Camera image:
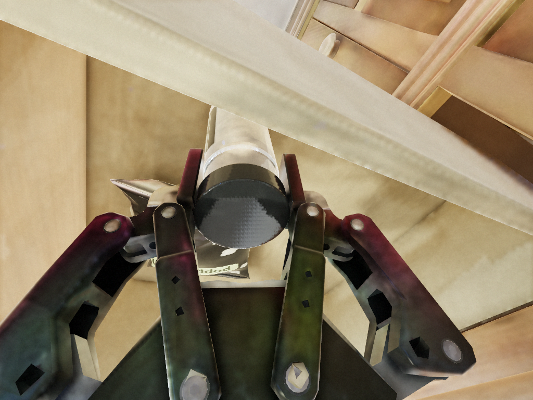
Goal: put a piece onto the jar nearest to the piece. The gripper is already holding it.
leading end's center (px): (242,201)
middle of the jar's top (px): (242,194)
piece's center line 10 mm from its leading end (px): (242,215)
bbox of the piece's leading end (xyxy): [196, 163, 285, 231]
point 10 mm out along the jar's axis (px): (243,208)
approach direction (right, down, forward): [-0.11, -0.69, 0.72]
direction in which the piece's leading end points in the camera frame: [-0.11, -0.64, 0.76]
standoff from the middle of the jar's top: 5.2 mm
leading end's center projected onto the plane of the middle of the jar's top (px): (241,194)
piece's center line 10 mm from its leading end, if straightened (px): (242,216)
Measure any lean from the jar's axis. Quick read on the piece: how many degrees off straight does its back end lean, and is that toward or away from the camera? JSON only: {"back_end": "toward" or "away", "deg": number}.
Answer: {"back_end": "toward", "deg": 3.5}
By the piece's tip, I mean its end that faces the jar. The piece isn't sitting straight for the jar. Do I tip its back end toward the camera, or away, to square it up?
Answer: Away
